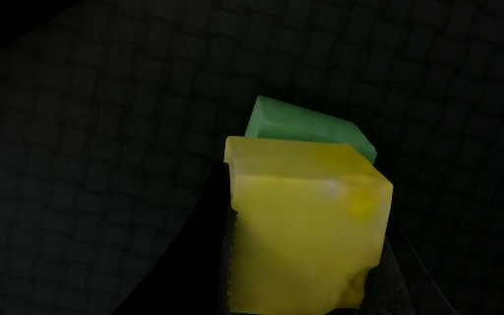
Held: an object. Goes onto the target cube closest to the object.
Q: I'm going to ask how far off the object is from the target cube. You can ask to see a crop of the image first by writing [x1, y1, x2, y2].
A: [130, 35, 410, 315]
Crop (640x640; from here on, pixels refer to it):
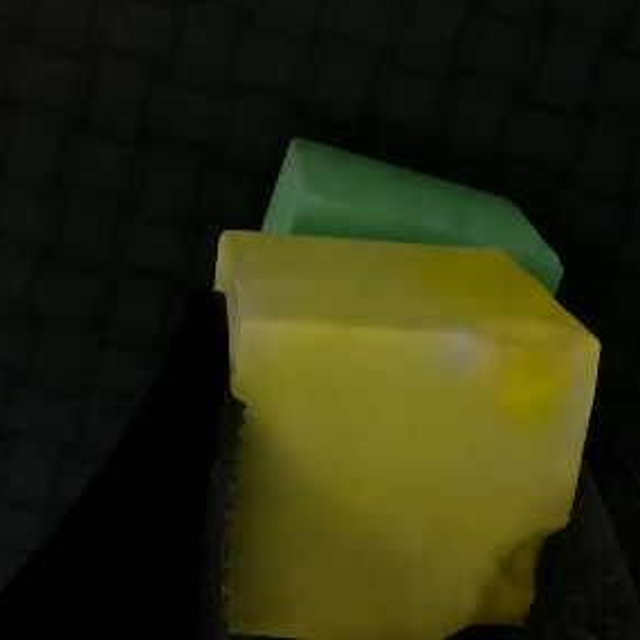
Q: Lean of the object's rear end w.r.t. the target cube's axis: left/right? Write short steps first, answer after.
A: Leading end at (349, 368)
30 mm back along its center line: (390, 472)
If it were straight, that would be at (368, 482)
The difference has a component of 23.6 px right
At about 9.99 px/mm, that's 23.6 / 9.99 = 2.4 mm
Its rear end leans asin(2.4 / 30) = 5° that way, so its leading end points left
=> Right
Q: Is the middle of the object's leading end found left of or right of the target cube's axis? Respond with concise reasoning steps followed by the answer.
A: Leading end at (349, 368), target cube at (393, 352)
Gap along the axis ≈ 4.0 mm
Pushed straight on, it lands at (347, 356)
Its miss has a component of 45.0 px left
Scale that way ≈ 7.94 px/mm
Offset = 45.0 / 7.94 = 5.7 mm
=> Left
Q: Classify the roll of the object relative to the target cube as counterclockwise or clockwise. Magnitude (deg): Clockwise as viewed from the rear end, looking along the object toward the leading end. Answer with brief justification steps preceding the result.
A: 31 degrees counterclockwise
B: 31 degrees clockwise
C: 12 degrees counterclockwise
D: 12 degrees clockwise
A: Across its leading end, its midline runs from (208, 359) to (488, 377)
Matched to the target cube, that would run from (213, 331) to (481, 403)
So it's rolled about 12° counterclockwise
=> C
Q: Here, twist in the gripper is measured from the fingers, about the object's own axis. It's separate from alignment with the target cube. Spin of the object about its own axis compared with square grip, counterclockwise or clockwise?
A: Counterclockwise
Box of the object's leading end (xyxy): [197, 226, 507, 498]
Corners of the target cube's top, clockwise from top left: (303, 187), (569, 268), (475, 503), (223, 432)
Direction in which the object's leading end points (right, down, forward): [-0.08, -0.28, 0.96]
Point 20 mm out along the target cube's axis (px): (410, 418)
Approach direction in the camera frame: [-0.01, -0.31, 0.95]
